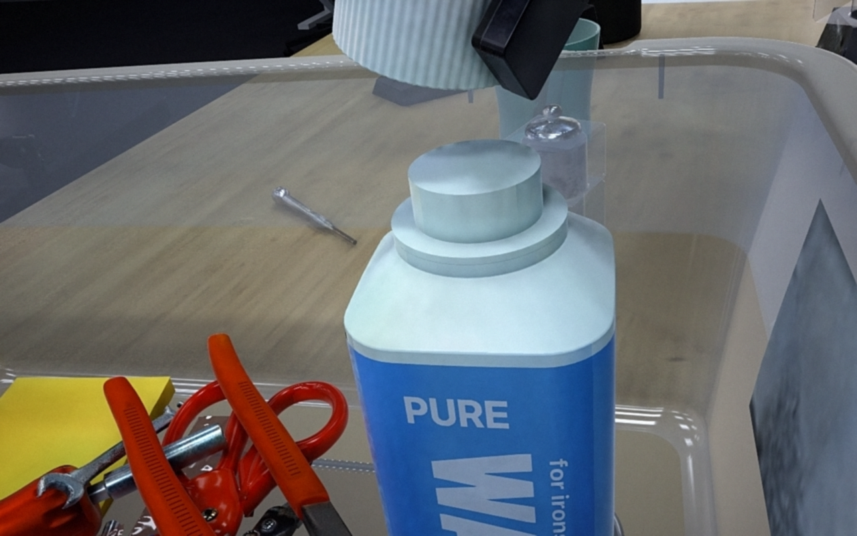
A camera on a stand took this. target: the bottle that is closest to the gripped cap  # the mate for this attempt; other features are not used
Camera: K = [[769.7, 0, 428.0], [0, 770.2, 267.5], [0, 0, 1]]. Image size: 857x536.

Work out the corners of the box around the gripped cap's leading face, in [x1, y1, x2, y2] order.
[332, 6, 524, 91]
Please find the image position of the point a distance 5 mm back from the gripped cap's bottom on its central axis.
x=433, y=22
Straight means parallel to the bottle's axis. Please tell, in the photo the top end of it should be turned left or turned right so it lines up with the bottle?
left
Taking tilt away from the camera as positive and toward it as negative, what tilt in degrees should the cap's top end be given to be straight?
+9°
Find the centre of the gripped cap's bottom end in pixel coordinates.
x=429, y=45
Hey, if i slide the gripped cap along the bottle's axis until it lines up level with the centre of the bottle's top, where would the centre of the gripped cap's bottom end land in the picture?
x=441, y=146
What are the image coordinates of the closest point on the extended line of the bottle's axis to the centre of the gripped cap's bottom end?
x=463, y=57
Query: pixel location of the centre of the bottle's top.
x=473, y=164
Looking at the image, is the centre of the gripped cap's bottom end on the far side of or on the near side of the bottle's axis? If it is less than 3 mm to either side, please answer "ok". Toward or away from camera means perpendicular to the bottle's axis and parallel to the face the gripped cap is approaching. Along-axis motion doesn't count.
Far side
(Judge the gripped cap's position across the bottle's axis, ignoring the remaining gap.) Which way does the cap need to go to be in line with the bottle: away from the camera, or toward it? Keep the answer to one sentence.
It needs to go toward the camera.
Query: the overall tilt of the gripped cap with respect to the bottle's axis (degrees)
18 deg
